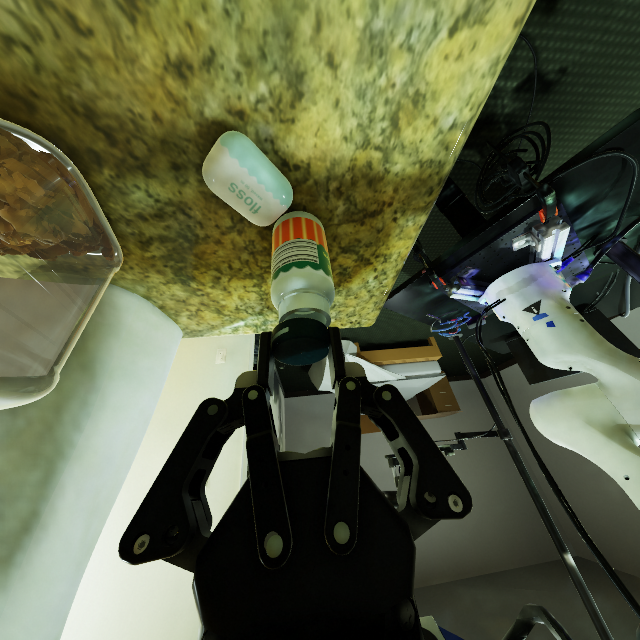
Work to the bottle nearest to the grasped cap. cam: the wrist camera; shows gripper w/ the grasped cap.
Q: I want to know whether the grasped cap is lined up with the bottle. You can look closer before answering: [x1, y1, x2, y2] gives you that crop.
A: [240, 280, 360, 400]
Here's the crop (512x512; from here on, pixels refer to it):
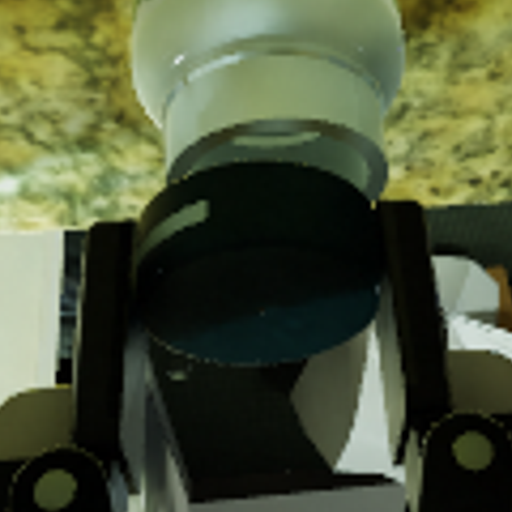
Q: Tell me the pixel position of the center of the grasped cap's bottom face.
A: [258, 235]
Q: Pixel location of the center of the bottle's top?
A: [278, 184]
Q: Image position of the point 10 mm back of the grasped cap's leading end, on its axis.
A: [260, 285]
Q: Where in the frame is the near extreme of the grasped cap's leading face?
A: [251, 158]
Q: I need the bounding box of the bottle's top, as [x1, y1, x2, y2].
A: [165, 118, 388, 238]
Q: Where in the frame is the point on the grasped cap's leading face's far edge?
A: [264, 297]
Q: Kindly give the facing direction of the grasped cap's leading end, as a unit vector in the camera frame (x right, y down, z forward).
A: [-0.09, -0.78, 0.62]
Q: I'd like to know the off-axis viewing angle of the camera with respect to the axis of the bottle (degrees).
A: 58.0 deg
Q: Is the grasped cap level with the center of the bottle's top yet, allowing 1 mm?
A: no
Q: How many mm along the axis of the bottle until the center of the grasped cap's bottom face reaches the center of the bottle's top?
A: 8.4 mm
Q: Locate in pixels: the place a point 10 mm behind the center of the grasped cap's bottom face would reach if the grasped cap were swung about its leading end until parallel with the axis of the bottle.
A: [262, 288]
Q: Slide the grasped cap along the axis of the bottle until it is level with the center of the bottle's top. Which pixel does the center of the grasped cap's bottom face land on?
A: [255, 192]
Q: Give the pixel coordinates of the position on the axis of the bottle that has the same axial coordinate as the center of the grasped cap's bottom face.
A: [282, 226]
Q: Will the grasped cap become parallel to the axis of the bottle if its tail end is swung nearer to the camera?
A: no
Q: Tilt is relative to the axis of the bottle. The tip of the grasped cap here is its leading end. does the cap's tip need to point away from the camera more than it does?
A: no
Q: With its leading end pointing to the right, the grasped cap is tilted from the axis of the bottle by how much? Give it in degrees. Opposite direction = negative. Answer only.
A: +1.0
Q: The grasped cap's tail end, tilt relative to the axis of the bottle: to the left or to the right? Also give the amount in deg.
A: left, 1.0 deg
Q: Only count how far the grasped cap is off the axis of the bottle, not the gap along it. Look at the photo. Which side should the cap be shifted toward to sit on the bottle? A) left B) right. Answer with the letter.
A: B
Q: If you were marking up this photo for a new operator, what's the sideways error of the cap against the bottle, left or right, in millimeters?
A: Left, 4.1 mm
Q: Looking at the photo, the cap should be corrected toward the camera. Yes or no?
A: Yes
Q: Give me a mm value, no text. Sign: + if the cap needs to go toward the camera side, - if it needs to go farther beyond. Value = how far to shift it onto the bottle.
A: 2.2
